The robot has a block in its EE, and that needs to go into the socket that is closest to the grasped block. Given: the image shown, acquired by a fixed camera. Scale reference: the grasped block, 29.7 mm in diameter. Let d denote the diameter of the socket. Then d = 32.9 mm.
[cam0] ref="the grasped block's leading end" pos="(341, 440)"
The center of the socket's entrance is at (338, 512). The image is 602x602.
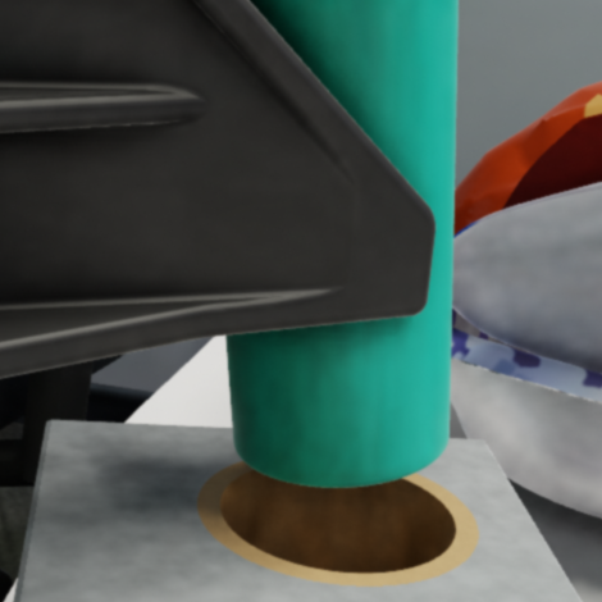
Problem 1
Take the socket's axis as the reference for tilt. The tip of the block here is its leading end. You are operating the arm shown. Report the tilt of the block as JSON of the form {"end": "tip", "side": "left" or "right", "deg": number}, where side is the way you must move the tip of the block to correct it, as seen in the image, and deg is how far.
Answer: {"end": "tip", "side": "left", "deg": 8}
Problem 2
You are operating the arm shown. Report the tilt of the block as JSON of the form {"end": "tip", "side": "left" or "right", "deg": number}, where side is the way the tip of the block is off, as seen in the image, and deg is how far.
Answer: {"end": "tip", "side": "right", "deg": 8}
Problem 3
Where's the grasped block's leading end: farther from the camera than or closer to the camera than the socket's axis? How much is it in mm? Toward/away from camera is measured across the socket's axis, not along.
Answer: farther, 3.5 mm
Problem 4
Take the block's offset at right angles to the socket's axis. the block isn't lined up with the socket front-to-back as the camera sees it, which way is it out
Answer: back, away from the camera
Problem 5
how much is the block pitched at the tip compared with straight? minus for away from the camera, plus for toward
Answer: -2°
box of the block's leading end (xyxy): [234, 397, 449, 491]
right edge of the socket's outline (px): (456, 527)
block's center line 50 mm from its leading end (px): (330, 60)
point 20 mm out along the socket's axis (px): (355, 378)
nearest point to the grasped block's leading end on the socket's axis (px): (346, 451)
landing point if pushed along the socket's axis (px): (333, 500)
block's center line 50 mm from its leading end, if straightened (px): (389, 60)
